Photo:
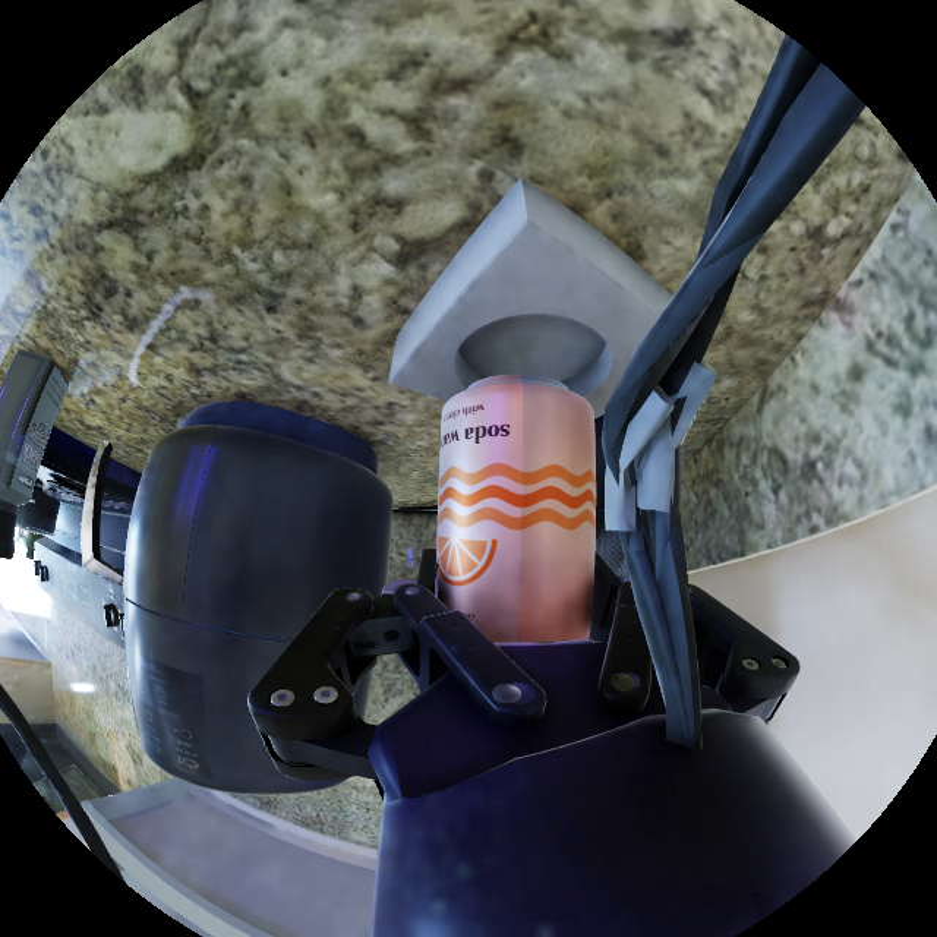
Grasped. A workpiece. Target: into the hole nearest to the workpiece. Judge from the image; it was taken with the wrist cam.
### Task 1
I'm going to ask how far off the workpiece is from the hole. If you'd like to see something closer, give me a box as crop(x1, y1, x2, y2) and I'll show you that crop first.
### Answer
crop(180, 230, 690, 740)
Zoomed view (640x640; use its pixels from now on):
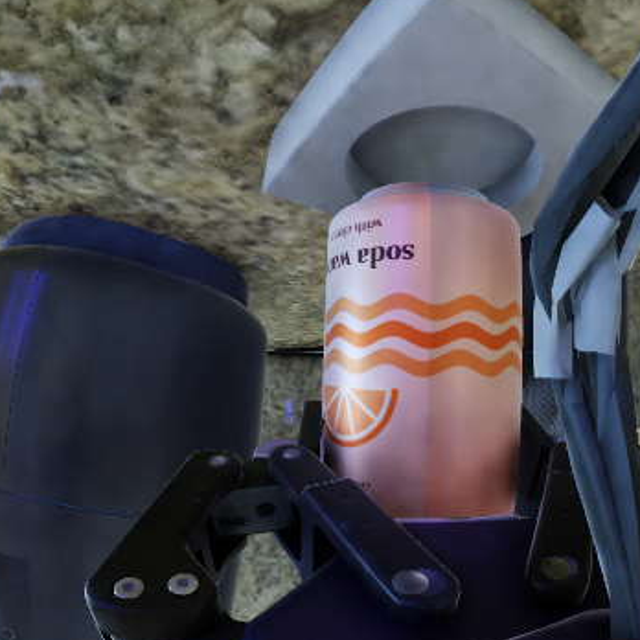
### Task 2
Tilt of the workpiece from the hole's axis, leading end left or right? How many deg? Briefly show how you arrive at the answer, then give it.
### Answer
Leading end at [424, 205]
50 mm back along its center line: [423, 348]
If it were straight, that would be at [425, 342]
The difference has a component of 3.7 px left
At about 3.09 px/mm, that's 3.7 / 3.09 = 1.2 mm
Its rear end leans asin(1.2 / 50) = 1° that way, so its leading end points right
So: right, 1°
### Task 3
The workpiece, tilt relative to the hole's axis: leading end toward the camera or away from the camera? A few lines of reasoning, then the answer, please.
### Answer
If it were straight, the workpiece would be seen about 58° from end-on
It's seen about 71° from end-on
Its rear end leans 71 - 58 = 13° away from the camera, so its leading end points toward the camera
So: toward
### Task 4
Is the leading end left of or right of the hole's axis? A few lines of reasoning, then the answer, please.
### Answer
Leading end at [424, 205], hole at [443, 174]
Gap along the axis ≈ 10.2 mm
Pushed straight in, it lands at [423, 181]
Its miss has a component of 20.4 px left
Scale that way ≈ 2.77 px/mm
Offset = 20.4 / 2.77 = 7.4 mm
So: left
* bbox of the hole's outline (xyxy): [343, 105, 542, 223]
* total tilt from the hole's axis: 13°
